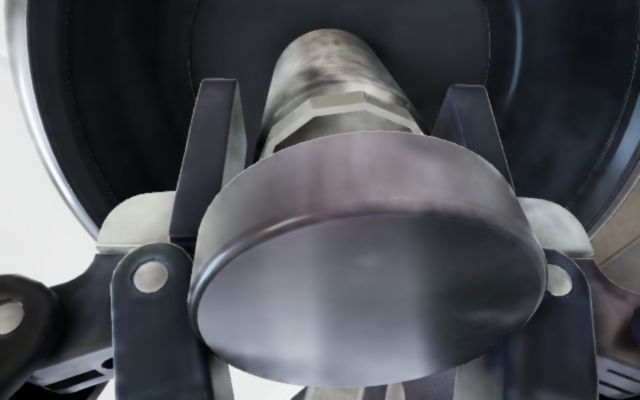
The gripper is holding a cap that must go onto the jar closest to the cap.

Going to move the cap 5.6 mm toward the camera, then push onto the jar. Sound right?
No. That move goes the wrong way. Swing the cap's tail end 18° toward the camera, pivoting on its leading end. Move the cap 5.6 mm away from the camera. Then guide it straight on.
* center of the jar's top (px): (348, 196)
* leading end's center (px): (357, 253)
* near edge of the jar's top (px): (332, 104)
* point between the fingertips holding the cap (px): (340, 109)
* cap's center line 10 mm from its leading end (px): (366, 316)
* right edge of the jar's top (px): (444, 179)
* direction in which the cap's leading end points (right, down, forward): [-0.06, -0.73, 0.68]
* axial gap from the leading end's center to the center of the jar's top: 27.2 mm
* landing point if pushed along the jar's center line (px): (343, 171)
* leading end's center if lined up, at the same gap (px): (364, 283)
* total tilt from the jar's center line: 18°
